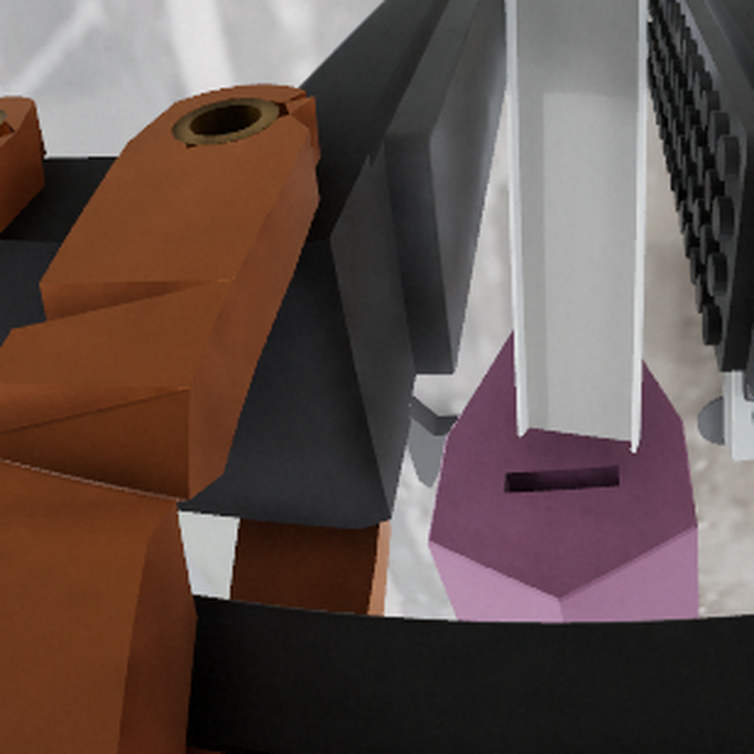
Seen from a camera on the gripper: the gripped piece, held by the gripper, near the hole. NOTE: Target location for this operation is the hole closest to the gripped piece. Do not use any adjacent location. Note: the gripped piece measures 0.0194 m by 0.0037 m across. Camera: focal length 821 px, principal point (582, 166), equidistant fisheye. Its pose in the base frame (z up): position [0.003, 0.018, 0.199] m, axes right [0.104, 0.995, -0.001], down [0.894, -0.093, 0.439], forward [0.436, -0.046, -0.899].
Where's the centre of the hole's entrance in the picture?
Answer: (561, 479)
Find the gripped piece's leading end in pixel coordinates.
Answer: (578, 438)
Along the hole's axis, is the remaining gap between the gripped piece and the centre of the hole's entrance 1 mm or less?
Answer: No
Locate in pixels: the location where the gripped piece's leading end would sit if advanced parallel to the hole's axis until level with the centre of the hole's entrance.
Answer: (588, 499)
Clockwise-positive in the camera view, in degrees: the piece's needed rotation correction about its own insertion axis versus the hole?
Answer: -14°
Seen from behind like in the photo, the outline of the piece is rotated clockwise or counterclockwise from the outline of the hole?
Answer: clockwise
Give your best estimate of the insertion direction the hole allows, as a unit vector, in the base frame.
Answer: [1.00, 0.00, 0.00]
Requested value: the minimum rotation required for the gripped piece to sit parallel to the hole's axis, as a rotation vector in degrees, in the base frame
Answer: [0, 11, 6]
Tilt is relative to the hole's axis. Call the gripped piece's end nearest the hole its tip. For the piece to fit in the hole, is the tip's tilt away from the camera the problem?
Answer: No
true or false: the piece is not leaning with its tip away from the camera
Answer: true
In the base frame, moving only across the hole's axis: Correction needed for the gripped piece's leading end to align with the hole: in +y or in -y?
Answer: -y
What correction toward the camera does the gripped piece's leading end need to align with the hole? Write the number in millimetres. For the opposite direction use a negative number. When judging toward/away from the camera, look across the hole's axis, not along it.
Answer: -6
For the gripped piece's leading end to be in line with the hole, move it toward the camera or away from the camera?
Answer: Away
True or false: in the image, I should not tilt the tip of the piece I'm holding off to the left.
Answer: True
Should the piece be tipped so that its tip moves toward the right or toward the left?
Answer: Its tip should move toward the right.
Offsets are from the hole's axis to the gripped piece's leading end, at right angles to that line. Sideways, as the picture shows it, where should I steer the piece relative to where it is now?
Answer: Further left
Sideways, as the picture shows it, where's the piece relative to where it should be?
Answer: Too far right
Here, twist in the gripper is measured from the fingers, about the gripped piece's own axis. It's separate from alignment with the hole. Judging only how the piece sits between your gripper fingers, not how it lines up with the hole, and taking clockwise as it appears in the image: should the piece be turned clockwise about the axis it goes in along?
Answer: No
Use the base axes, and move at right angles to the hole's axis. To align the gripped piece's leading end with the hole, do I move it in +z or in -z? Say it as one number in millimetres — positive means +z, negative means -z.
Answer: -5
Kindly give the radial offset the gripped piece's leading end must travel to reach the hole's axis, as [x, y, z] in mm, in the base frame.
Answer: [0.0, -4.9, -5.2]
